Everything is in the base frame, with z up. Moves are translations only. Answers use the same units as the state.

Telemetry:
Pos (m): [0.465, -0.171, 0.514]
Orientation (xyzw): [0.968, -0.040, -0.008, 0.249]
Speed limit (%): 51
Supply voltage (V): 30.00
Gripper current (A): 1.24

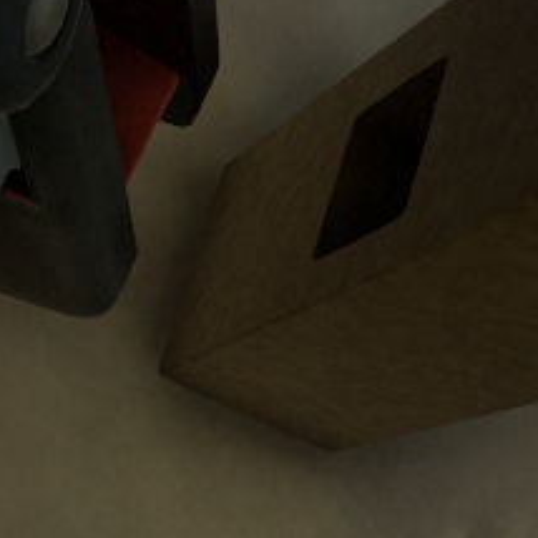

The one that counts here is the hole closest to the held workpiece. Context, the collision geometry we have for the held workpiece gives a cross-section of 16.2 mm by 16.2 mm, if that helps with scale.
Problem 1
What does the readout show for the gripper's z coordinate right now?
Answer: 0.514
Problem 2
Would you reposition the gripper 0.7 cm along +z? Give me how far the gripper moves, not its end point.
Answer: [0.000, 0.000, 0.007]
